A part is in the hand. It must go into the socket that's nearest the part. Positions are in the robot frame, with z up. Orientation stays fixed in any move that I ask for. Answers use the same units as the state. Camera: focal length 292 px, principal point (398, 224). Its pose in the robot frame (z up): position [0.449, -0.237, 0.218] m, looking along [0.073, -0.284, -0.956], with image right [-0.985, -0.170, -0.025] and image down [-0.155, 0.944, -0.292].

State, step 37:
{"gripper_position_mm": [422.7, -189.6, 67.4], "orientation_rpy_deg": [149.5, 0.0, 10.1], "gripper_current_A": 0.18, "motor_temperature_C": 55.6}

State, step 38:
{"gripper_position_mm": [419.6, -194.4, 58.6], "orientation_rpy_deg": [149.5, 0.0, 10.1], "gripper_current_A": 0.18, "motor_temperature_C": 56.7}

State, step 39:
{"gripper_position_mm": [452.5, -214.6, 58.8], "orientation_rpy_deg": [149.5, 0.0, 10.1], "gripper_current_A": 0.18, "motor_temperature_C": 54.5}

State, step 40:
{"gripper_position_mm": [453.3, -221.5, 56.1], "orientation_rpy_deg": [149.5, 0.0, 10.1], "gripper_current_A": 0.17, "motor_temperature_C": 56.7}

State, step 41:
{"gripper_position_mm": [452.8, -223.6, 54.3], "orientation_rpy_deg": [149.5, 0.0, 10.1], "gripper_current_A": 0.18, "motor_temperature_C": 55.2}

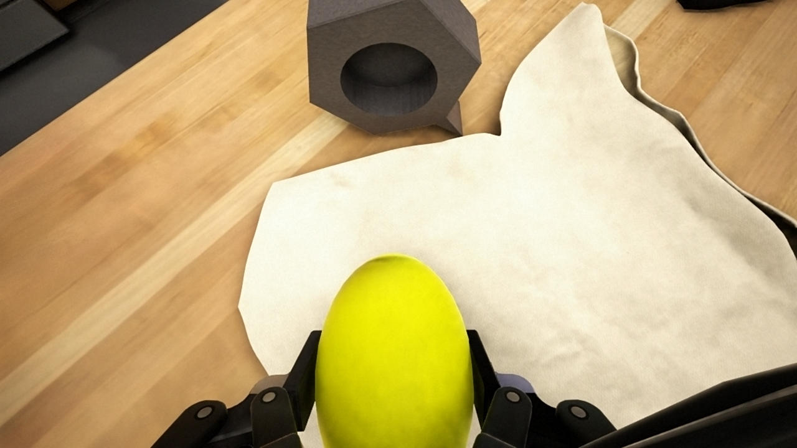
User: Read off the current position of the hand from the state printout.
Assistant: [452.8, -223.6, 54.3]

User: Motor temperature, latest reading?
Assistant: 55.2 C

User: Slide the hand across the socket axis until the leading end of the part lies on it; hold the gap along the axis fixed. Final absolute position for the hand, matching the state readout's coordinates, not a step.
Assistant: [452.8, -223.6, 54.4]

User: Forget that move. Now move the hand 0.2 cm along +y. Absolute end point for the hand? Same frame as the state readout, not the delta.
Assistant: [452.8, -221.6, 54.3]

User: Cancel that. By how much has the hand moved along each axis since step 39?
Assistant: [0.3, -9.0, -4.5]
